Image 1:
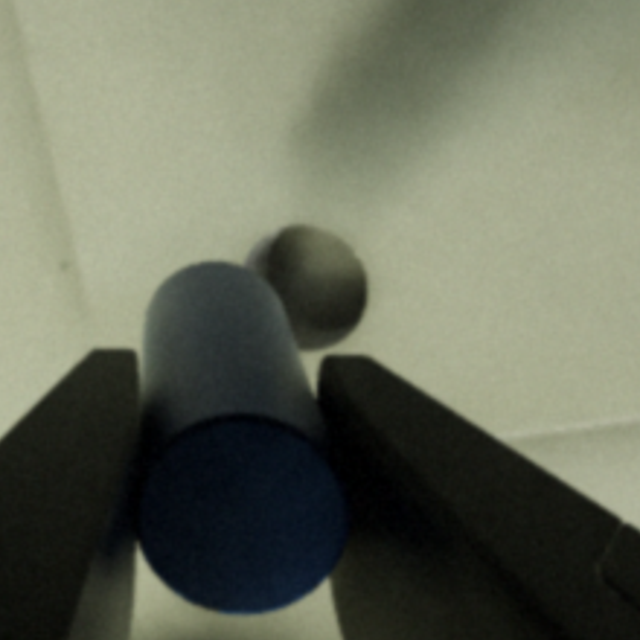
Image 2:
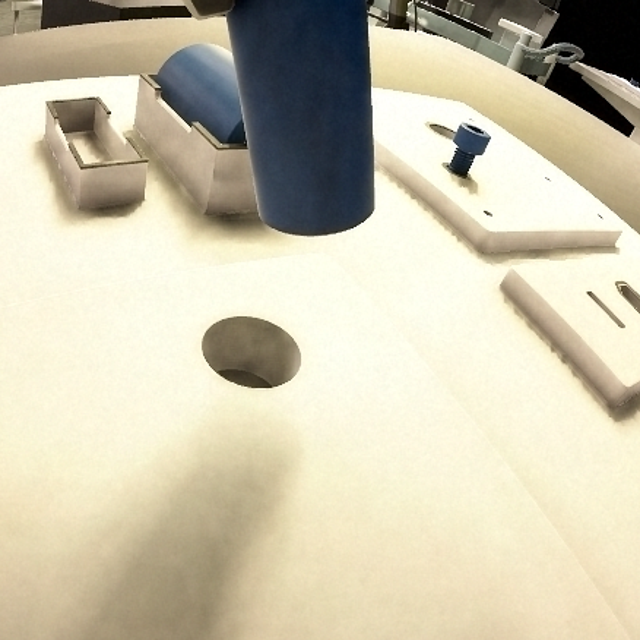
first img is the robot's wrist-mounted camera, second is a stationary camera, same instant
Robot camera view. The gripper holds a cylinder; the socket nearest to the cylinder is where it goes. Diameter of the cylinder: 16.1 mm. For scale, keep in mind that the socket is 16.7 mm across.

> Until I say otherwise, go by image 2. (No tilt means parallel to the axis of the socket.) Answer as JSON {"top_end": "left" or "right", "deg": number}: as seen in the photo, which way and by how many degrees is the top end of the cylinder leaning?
{"top_end": "left", "deg": 19}
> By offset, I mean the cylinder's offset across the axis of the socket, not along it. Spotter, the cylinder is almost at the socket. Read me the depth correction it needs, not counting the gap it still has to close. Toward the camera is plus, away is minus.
+2.3 mm
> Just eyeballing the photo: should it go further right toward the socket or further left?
It should go further left.
